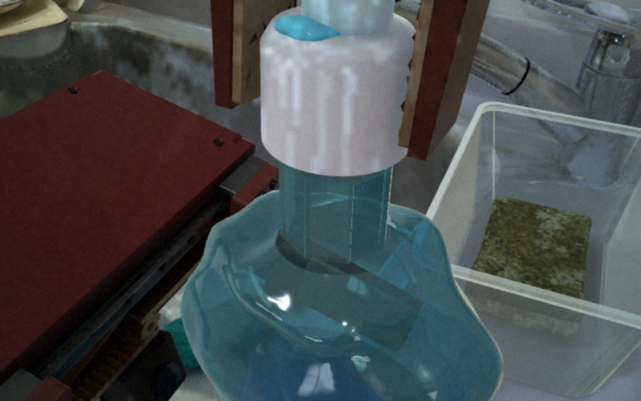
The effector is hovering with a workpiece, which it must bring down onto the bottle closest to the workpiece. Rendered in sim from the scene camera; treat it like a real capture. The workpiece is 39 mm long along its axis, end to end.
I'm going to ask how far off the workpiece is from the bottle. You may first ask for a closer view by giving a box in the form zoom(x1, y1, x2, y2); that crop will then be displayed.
zoom(170, 0, 450, 280)
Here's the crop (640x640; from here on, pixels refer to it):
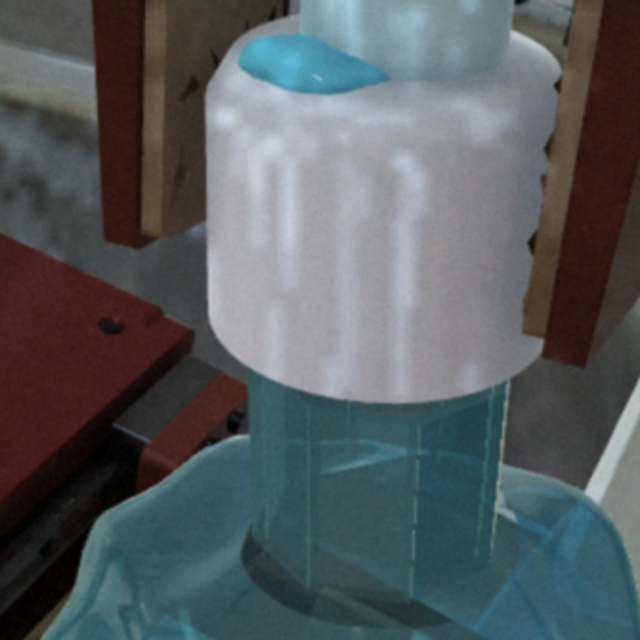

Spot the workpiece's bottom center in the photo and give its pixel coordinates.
x=379, y=309

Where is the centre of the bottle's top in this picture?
x=383, y=352

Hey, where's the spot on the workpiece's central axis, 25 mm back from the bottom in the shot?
x=395, y=36

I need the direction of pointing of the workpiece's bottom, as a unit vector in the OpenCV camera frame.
[-0.04, 0.81, 0.58]

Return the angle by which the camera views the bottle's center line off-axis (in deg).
59°

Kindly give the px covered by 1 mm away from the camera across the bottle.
5.4

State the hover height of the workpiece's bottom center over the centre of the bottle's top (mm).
5 mm

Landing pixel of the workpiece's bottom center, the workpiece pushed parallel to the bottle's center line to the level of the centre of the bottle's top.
x=378, y=360

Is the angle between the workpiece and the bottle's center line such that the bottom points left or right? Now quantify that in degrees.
Left, 1°

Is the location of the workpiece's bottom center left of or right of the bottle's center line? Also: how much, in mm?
0 mm

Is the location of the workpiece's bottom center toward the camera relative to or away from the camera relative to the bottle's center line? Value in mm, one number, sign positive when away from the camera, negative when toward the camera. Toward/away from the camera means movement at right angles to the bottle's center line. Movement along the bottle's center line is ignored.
-2

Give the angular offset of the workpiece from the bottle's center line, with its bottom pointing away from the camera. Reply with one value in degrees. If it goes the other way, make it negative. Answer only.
+1
